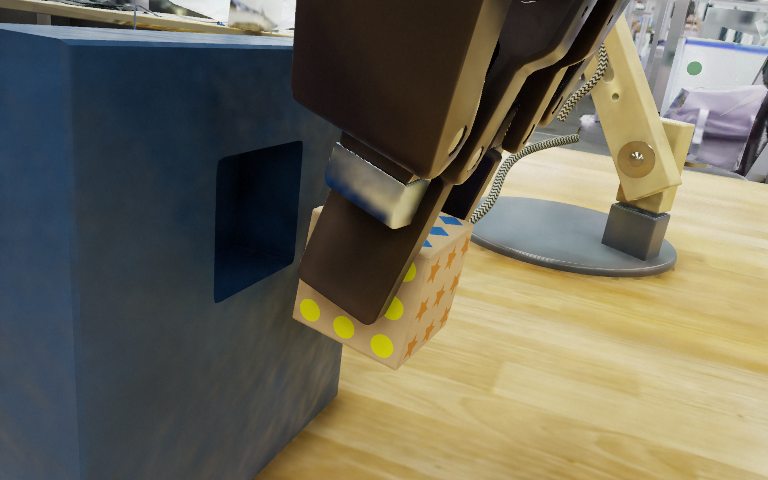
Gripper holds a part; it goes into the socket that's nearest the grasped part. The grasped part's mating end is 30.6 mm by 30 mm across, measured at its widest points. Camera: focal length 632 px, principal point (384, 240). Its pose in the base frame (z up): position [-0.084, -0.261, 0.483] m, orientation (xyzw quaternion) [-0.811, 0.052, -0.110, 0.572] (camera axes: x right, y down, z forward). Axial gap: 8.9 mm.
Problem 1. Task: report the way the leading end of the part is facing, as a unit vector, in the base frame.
[-0.76, 0.64, 0.13]
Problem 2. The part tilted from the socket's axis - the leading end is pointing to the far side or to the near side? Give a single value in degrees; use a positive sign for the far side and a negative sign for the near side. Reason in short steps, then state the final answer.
If it were straight, the part would be seen about 65° from end-on
It's seen about 65° from end-on
Its tail end leans 65 - 65 = 0°
Answer: 0
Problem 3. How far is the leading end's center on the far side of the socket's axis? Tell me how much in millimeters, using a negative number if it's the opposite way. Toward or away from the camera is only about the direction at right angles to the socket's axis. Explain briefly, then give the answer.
Leading end at (332, 247), socket at (260, 217)
Gap along the axis ≈ 8.9 mm
Pushed straight in, it lands at (301, 239)
Its miss has a component of 45.1 px to the far side
Scale that way ≈ 2.06 px/mm
Offset = 45.1 / 2.06 = 21.9 mm
Answer: 21.9
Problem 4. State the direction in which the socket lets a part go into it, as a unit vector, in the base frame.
[-0.81, 0.59, 0.00]
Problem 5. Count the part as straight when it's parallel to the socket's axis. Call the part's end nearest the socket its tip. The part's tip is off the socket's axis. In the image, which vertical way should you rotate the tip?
Down
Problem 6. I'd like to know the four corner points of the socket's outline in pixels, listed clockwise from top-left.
(217, 158), (303, 139), (294, 262), (212, 306)
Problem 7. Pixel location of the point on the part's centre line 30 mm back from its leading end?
(436, 294)
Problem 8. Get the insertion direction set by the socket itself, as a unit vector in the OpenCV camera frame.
[-0.91, -0.24, 0.35]
